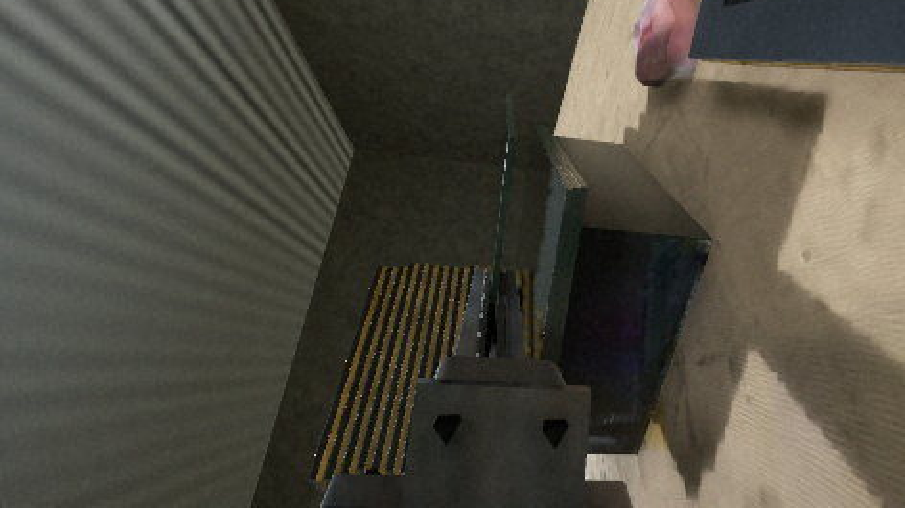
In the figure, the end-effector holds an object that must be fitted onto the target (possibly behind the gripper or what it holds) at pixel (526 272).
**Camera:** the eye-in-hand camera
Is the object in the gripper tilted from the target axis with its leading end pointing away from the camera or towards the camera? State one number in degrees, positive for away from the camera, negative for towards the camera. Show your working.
If it were straight, the object would be seen about 88° from end-on
It's seen about 88° from end-on
Its back end leans 88 - 88 = 0°
Final answer: 0
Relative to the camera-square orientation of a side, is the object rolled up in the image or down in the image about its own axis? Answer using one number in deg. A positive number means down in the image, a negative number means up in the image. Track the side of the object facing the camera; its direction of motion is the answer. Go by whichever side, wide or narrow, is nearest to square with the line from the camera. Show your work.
Across its leading end, its midline runs from [483, 355] to [512, 107]
Square to the camera, that would run from [481, 390] to [510, 113]
So it's rolled about 27° down in the image
Final answer: 27
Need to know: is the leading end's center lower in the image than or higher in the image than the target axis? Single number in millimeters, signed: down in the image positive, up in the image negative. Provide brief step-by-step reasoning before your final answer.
Leading end at [496, 242], target at [526, 272]
Gap along the axis ≈ 20.5 mm
Pushed straight on, it lands at [531, 245]
Its miss has a component of 27.5 px up in the image
Scale that way ≈ 1.7 px/mm
Offset = 27.5 / 1.7 = 16.2 mm
Final answer: -16.2
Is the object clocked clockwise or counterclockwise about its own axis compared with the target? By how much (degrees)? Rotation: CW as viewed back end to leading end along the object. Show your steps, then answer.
Across its leading end, its midline runs from [483, 355] to [512, 107]
Matched to the target, that would run from [483, 357] to [512, 106]
So it's rolled about 1° clockwise
Final answer: 1 degree clockwise
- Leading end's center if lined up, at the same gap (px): [493, 269]
